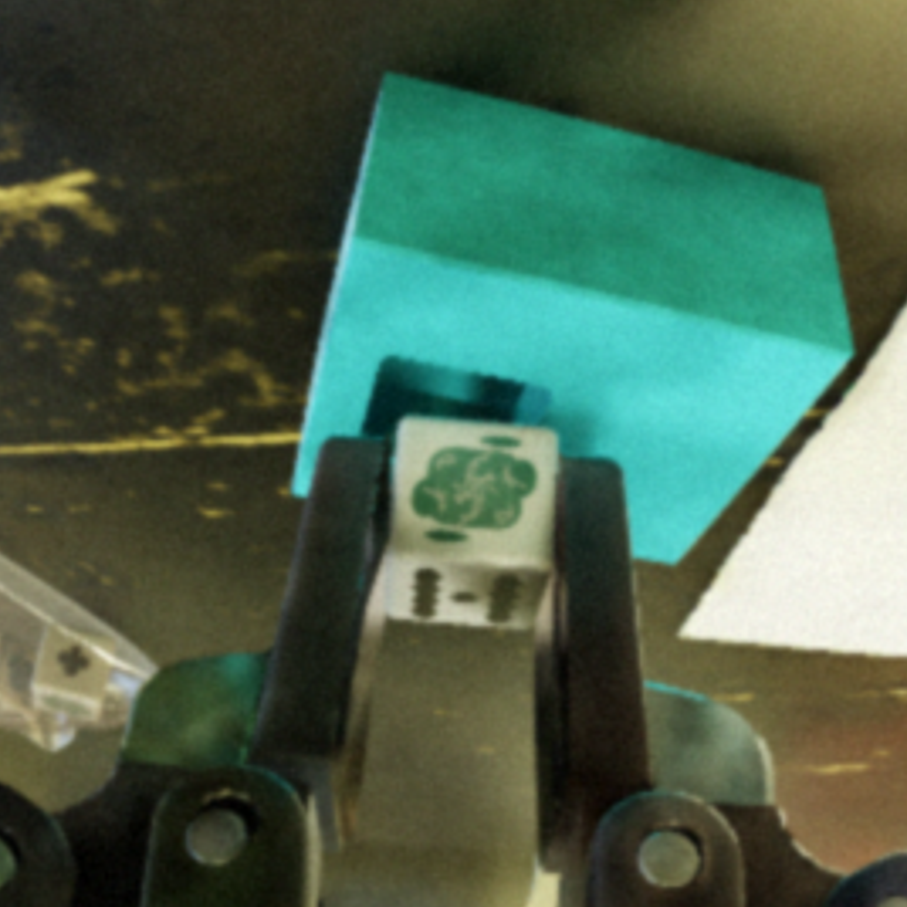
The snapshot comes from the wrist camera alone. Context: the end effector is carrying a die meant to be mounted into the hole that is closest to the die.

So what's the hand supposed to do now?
Tilt the die's rear end 3° to the near side, pivoting on its leading end. Roll it 9° clockwise, as seen from its rear end. Shift the die 2.8 mm left and 1.8 mm to the near side. Then slide it straight in.
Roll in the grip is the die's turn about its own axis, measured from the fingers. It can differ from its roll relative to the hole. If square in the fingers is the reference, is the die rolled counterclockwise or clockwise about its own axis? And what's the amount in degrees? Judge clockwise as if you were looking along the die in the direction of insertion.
1° clockwise
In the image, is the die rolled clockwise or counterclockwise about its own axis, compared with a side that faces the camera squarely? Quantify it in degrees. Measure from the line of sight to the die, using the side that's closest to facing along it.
3° clockwise
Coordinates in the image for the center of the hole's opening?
[450, 421]
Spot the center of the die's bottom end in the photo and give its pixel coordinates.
[474, 456]
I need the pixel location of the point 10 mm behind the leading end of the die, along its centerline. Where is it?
[469, 542]
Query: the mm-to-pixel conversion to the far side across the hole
5.5
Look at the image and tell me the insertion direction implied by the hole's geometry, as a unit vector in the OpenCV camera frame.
[0.06, -0.80, 0.59]
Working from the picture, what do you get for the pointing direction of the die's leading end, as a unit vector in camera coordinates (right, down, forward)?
[0.04, -0.84, 0.55]
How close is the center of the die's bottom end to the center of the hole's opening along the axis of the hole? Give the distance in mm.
3.0 mm
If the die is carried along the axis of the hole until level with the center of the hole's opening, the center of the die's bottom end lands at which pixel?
[476, 433]
